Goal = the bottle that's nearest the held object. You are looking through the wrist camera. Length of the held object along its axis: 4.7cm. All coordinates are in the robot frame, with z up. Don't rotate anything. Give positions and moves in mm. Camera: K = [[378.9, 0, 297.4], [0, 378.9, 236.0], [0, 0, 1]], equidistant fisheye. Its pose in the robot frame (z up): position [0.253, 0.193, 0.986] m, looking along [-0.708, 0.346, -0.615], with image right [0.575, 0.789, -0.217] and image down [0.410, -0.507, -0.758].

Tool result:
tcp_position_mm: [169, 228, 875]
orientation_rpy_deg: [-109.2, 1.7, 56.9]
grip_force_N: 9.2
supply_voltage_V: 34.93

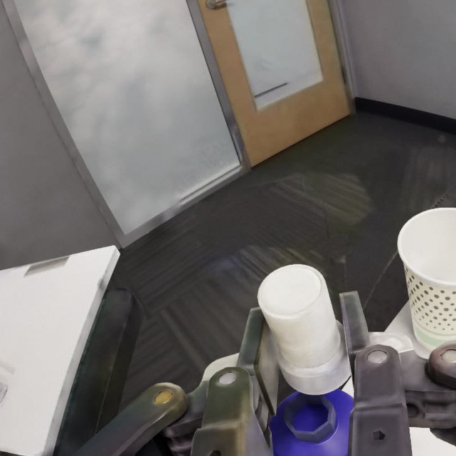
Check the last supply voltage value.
34.93 V
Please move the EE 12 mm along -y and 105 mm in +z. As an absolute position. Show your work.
Now at [169, 228, 875]
Move by [0, -12, 105]
x: 169 + 0 = 169
y: 228 - 12 = 216
z: 875 + 105 = 980
So: [169, 216, 980]
